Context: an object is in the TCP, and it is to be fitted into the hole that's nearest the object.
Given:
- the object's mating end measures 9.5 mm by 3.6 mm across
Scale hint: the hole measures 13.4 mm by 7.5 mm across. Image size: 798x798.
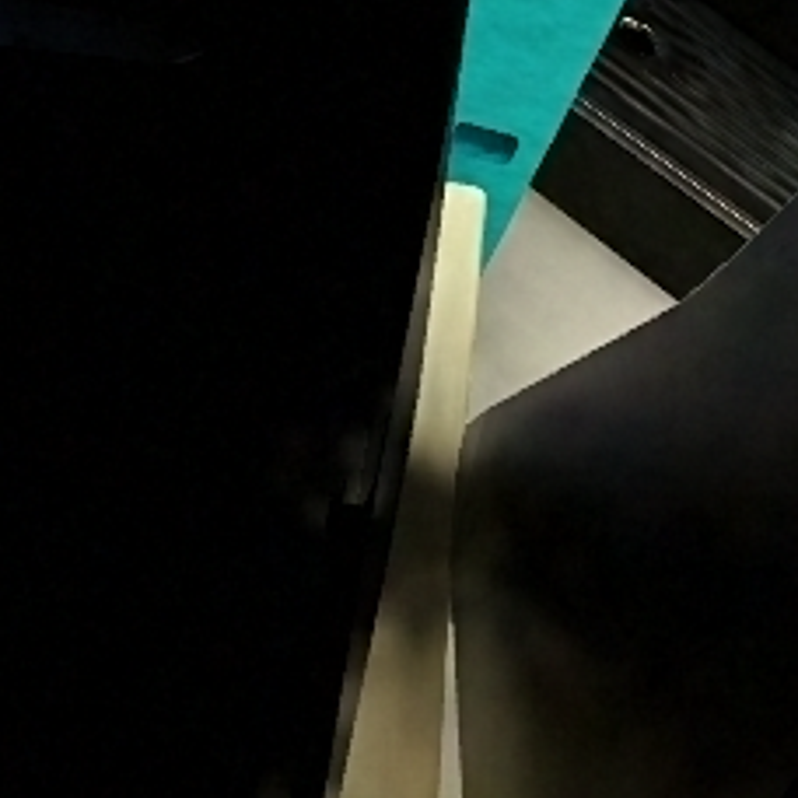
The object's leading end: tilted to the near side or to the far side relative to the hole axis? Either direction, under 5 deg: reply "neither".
neither
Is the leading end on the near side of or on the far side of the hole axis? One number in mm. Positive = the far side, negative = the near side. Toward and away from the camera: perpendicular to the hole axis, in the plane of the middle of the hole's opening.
-0.2
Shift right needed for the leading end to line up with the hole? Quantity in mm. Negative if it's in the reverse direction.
4.7
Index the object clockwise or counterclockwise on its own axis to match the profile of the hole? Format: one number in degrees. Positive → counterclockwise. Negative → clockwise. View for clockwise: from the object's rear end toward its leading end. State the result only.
-9.8
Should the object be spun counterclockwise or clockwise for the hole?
Clockwise
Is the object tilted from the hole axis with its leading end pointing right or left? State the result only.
right
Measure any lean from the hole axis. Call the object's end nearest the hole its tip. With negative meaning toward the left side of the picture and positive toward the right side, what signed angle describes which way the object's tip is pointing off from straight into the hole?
+6.4°
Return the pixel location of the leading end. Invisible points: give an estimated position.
[461, 188]
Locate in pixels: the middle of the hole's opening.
[483, 144]
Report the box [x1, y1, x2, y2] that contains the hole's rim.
[448, 123, 518, 164]
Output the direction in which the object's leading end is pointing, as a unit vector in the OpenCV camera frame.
[0.05, -0.80, 0.60]
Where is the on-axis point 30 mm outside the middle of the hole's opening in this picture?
[492, 253]
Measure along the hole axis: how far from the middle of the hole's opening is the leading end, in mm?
12.9 mm
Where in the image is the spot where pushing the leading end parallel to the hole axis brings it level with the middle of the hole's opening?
[459, 145]
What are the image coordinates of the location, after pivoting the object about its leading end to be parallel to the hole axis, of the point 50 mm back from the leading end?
[472, 417]
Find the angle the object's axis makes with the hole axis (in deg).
6.5 deg
